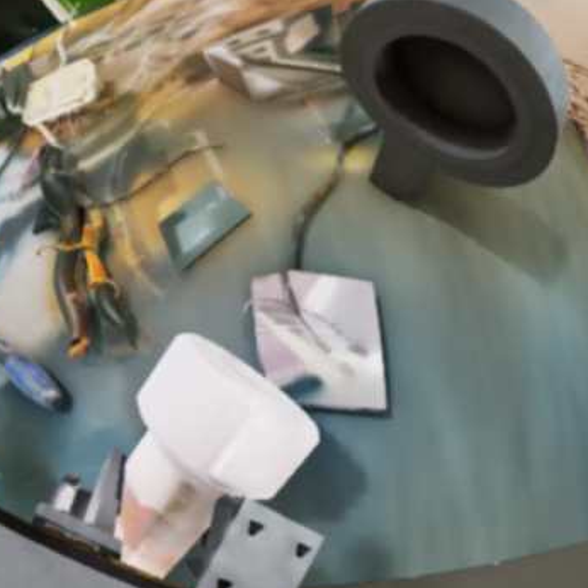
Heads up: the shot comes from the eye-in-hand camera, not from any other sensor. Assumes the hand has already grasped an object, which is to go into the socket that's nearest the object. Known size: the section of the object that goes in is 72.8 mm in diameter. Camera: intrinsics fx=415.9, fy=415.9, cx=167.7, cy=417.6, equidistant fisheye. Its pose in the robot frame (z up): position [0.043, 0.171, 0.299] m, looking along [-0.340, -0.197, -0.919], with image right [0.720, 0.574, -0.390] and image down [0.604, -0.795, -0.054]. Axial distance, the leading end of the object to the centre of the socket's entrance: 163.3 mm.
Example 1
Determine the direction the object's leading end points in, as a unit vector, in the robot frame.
[0.03, 0.99, 0.11]
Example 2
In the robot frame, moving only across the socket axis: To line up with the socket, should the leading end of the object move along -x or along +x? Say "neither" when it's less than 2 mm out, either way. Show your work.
Move right ≈ -0.7 mm, along [0.97, 0.00, -0.24]
Move farther from the camera ≈ -16.5 mm, along [-0.24, 0.00, -0.97]
x: -0.7 × 0.97 + -16.5 × -0.24 = 3.3 mm
Answer: +x
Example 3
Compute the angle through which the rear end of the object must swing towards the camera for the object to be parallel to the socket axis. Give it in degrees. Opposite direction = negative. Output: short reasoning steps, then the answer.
If it were straight, the object would be seen about 90° from end-on
It's seen about 97° from end-on
Its rear end leans 97 - 90 = 7° farther from the camera, so its leading end points closer to the camera
Answer: 7
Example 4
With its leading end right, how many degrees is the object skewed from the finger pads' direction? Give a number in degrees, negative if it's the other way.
2
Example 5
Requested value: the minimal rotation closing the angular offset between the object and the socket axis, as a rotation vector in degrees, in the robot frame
[-6, 0, 2]
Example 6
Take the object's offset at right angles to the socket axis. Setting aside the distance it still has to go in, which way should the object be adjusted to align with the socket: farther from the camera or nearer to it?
Nearer
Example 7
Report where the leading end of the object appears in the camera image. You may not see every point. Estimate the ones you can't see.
x=254, y=380
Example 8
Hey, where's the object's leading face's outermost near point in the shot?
x=247, y=390
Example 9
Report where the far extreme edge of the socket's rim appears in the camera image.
x=419, y=138
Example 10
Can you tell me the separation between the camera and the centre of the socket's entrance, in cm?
22.6 cm
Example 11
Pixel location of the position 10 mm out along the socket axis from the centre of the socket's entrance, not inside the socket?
x=436, y=112
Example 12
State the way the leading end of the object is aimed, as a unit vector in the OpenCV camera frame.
[0.55, -0.78, -0.31]
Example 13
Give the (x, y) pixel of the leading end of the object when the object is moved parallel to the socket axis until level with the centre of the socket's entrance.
x=433, y=119
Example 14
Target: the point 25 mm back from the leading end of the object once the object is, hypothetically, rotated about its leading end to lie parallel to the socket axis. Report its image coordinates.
x=218, y=428
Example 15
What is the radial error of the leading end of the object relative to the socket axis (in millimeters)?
16.5
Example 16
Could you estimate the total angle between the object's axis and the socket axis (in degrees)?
7
